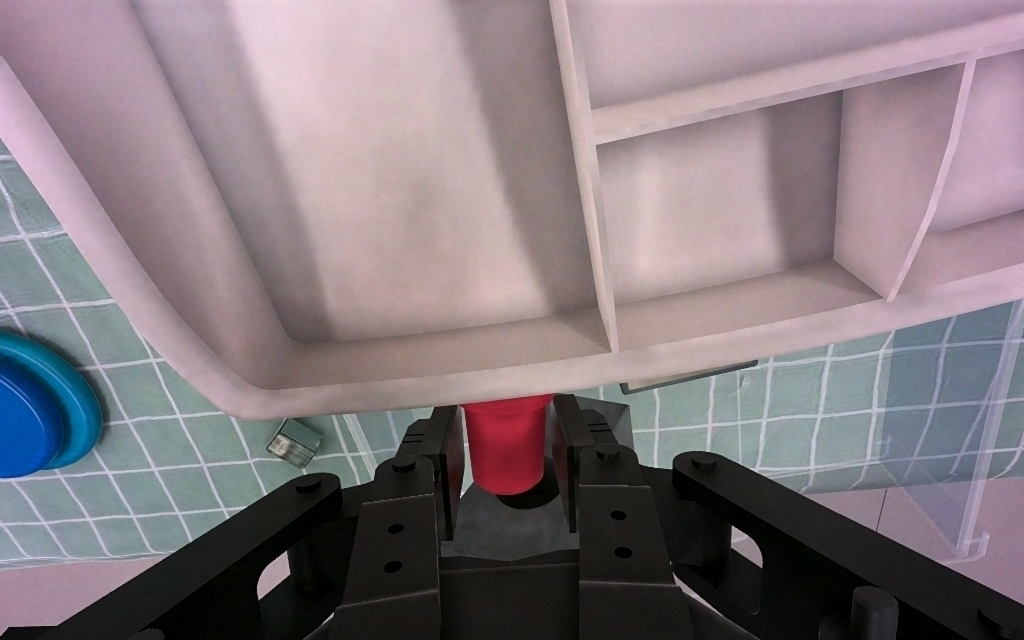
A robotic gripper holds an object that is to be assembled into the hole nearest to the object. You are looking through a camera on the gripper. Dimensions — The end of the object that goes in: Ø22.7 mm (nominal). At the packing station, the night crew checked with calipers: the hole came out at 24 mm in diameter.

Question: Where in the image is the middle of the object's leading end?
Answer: [508, 479]
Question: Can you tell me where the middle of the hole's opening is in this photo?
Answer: [529, 480]
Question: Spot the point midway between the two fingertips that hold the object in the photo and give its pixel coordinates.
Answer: [507, 438]
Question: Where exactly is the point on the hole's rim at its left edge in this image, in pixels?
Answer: [494, 490]
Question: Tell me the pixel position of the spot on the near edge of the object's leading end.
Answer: [513, 497]
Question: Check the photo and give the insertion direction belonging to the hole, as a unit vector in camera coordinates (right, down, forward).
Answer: [0.19, 0.88, 0.44]
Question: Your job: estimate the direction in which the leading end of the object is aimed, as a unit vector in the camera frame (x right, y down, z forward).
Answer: [0.03, 0.98, 0.21]
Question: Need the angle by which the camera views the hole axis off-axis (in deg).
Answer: 47
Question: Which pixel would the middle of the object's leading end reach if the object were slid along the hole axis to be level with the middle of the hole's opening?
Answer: [517, 516]
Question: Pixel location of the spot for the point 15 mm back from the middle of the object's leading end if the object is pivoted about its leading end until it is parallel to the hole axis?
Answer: [497, 440]
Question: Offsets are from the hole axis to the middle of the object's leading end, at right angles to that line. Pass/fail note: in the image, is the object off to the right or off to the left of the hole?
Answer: Off to the left
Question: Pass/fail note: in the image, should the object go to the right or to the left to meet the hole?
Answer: To the right
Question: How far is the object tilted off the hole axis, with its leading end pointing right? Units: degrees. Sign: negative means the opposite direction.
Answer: -11
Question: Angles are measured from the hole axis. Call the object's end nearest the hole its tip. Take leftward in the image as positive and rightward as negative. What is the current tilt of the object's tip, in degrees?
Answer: 11°
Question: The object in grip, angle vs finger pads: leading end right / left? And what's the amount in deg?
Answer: 1 deg left
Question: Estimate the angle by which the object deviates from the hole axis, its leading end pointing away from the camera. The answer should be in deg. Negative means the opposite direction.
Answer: -14
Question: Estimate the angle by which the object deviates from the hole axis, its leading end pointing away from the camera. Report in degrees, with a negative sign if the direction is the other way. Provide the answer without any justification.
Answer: -14
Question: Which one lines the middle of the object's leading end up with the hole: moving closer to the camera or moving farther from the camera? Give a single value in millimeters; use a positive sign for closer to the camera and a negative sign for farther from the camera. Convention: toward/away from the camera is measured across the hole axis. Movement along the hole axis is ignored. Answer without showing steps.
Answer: -13.4
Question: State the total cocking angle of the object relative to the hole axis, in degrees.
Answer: 17
